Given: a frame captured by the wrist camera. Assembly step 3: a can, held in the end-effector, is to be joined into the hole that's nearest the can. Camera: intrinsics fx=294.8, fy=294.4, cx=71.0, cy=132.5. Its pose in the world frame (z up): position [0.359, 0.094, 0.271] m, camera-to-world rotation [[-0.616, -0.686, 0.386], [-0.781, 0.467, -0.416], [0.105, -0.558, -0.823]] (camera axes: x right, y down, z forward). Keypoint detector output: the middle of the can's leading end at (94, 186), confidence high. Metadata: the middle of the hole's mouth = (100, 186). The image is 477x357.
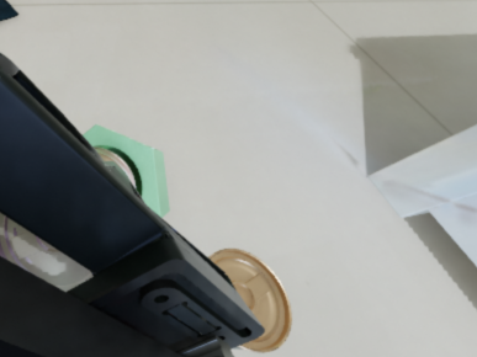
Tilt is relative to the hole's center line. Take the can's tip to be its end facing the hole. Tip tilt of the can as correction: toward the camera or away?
As correction, the tip should be tilted 5.5° toward the camera.

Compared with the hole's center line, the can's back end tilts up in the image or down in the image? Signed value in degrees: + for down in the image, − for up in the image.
+12.3

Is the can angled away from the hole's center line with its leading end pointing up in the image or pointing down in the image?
up

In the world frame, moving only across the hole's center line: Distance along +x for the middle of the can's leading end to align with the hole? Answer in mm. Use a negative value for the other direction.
+0.2

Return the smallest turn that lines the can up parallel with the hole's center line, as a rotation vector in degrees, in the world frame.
[2, 10, -9]
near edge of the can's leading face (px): (134, 179)
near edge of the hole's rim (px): (141, 180)
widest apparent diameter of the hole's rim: 84 px
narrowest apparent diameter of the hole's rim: 77 px
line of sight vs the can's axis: 20.4°
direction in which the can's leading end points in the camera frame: [0.31, -0.08, 0.95]
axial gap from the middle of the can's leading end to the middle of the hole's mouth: 12.6 mm
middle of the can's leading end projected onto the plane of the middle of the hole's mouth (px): (101, 185)
